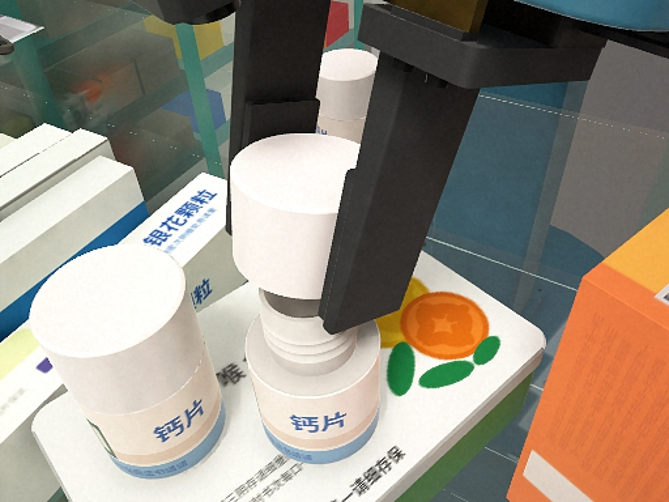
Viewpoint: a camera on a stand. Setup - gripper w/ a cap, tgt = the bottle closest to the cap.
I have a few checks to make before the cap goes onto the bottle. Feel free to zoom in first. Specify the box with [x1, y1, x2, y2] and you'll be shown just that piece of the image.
[160, 130, 420, 390]
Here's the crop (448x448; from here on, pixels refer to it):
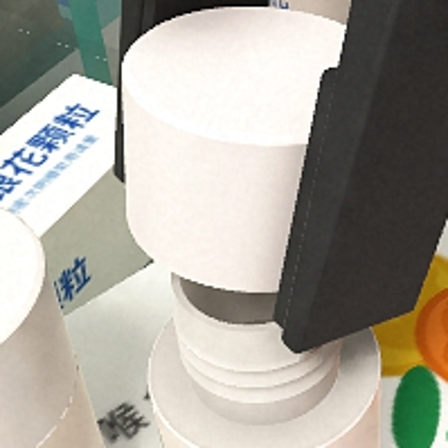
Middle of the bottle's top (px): [253, 267]
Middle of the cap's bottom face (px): [253, 211]
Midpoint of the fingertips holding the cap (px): [255, 235]
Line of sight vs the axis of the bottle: 44°
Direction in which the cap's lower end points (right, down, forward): [-0.07, 0.80, 0.59]
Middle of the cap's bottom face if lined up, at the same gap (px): [251, 250]
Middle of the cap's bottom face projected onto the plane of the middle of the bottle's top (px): [255, 227]
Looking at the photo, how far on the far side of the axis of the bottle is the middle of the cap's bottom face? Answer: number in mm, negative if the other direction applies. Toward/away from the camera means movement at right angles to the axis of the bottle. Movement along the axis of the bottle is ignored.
8.9
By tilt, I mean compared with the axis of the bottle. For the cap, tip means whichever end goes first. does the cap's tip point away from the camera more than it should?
no
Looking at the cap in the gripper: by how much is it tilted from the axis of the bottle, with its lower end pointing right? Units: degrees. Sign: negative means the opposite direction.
-7
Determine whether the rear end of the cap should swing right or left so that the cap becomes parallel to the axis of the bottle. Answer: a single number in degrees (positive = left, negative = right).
7
